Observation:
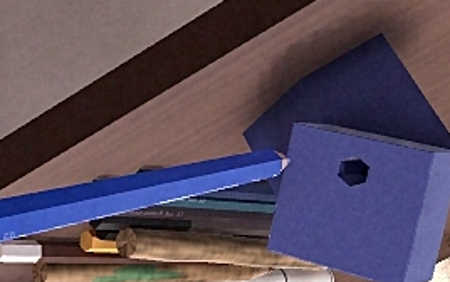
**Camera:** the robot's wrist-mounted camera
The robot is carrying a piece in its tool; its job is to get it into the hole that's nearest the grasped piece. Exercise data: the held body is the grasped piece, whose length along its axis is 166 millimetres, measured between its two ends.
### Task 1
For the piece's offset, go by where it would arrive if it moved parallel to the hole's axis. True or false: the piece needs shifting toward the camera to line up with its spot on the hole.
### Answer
True
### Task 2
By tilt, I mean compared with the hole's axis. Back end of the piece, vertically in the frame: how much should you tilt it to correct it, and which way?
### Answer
4°, up
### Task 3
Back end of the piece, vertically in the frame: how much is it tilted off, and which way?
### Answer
4°, down
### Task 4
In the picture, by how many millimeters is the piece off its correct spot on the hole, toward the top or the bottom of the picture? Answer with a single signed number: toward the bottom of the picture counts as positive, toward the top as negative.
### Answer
-3.7 mm
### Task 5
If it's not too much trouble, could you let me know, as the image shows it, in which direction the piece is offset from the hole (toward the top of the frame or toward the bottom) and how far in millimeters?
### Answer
Toward the top of the frame, 3.7 mm
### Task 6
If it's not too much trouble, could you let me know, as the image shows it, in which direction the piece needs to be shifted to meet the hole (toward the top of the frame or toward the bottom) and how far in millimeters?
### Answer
Toward the bottom of the frame, 3.7 mm
